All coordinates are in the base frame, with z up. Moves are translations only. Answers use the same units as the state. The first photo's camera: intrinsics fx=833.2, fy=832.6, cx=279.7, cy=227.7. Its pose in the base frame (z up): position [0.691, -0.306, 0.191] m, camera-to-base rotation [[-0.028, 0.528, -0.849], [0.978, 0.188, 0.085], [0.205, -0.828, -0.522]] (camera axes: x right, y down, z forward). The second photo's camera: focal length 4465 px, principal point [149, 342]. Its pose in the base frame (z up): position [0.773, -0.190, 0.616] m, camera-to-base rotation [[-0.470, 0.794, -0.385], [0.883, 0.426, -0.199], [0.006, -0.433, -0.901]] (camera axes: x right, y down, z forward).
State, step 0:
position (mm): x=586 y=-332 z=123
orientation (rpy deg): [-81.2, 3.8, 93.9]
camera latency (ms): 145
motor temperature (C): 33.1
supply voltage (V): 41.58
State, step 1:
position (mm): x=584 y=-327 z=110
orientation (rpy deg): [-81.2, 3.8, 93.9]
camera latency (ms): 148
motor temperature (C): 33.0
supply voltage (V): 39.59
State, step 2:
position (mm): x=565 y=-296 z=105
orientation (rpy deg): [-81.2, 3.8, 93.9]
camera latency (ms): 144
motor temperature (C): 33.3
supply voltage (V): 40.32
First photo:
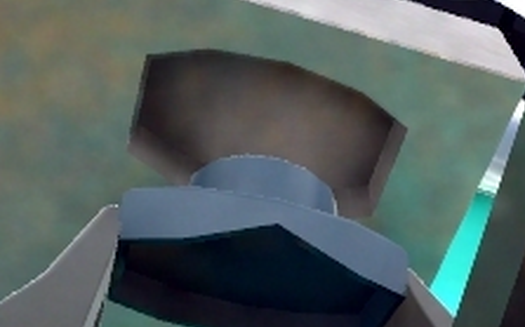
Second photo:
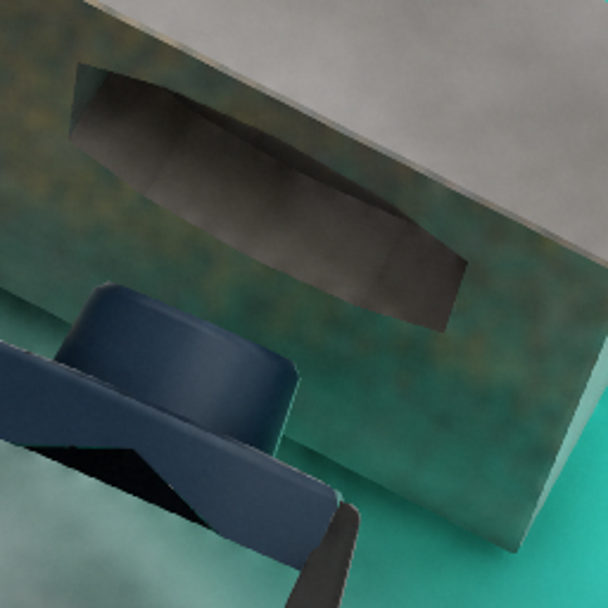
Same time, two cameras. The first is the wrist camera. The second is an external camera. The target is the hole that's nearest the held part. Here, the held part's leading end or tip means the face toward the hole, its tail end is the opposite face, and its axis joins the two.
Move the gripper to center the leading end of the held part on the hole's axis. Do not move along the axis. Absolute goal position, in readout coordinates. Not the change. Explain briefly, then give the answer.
Now at x=565 y=-296 z=105
Move by x=0 y=-1 z=2
x: 565 + 0 = 565
y: -296 - 1 = -297
z: 105 + 2 = 107
Final answer: x=565 y=-297 z=107

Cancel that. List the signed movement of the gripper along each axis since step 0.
x=-21 y=36 z=-18
